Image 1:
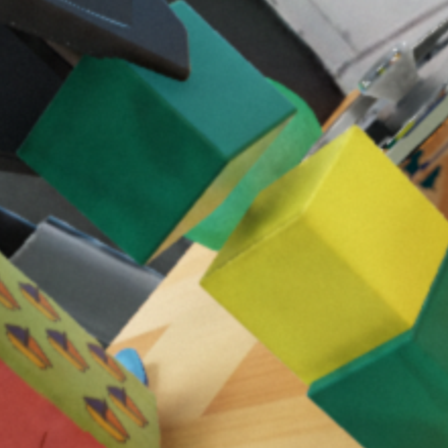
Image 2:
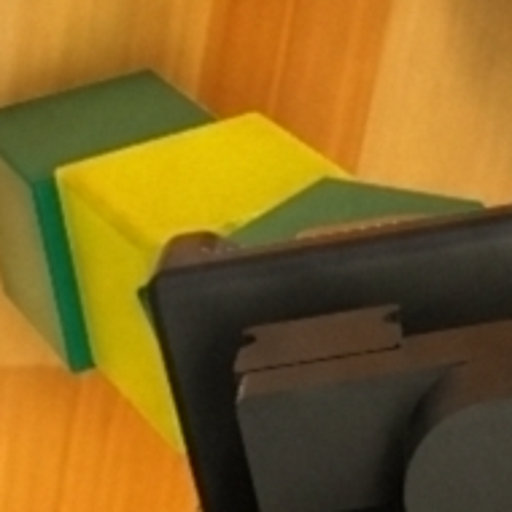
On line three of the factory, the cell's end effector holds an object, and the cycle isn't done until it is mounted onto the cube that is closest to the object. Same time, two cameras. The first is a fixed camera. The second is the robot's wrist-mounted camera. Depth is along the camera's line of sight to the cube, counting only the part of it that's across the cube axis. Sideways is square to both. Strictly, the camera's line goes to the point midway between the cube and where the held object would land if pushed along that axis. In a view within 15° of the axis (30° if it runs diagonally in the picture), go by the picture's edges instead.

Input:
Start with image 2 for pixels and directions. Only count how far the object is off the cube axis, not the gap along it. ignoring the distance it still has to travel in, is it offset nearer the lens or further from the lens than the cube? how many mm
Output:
nearer the lens, 4.7 mm
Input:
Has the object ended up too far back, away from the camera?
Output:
No
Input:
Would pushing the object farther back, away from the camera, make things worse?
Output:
No
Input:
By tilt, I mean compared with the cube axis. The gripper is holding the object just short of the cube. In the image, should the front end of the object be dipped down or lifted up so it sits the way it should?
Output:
up
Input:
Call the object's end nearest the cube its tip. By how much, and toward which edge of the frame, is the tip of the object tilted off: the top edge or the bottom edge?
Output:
14.9° toward the bottom edge
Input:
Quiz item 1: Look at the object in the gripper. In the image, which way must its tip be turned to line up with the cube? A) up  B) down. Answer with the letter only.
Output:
A
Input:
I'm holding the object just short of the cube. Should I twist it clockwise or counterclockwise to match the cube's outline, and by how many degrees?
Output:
Clockwise, 8.5 degrees.
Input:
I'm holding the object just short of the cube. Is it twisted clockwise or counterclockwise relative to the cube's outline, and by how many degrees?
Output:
Counterclockwise, 8.5 degrees.
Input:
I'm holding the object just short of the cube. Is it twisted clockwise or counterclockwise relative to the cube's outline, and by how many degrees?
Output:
Counterclockwise, 8.5 degrees.
